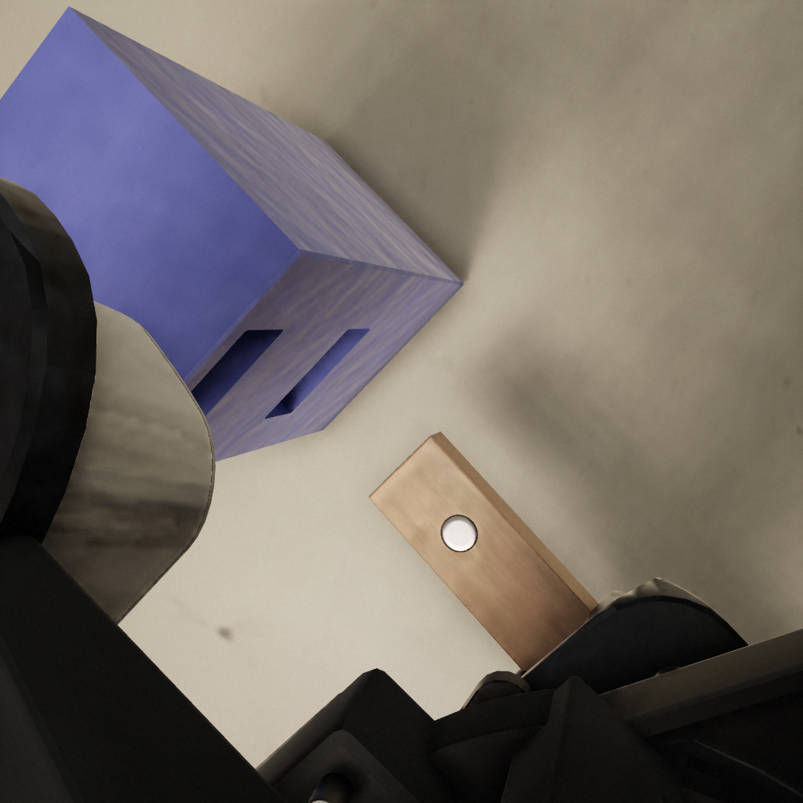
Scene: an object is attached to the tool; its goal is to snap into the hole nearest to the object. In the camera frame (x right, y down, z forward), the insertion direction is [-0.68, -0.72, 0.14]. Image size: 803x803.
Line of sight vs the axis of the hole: 77 degrees
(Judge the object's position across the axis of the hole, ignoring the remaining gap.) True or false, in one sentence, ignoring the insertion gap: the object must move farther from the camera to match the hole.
False, it must not move farther from the camera.
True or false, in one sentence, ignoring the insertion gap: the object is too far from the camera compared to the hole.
True, it is too far from the camera.
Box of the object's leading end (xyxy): [367, 430, 440, 497]
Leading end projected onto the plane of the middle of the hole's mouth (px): (325, 379)
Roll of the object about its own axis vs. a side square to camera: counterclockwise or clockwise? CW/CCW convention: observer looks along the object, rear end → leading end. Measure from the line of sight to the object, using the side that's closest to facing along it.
Counterclockwise
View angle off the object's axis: 84 degrees
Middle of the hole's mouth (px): (318, 373)
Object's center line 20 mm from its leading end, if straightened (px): (475, 540)
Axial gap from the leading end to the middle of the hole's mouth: 23 mm
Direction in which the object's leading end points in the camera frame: [-0.67, -0.73, 0.15]
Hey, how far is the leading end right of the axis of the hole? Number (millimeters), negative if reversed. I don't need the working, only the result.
0
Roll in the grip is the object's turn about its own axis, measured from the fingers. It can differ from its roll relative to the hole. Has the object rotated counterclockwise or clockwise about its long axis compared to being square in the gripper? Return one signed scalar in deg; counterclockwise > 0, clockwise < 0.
1
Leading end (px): (404, 463)
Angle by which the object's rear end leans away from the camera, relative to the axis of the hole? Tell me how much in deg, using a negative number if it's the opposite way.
0
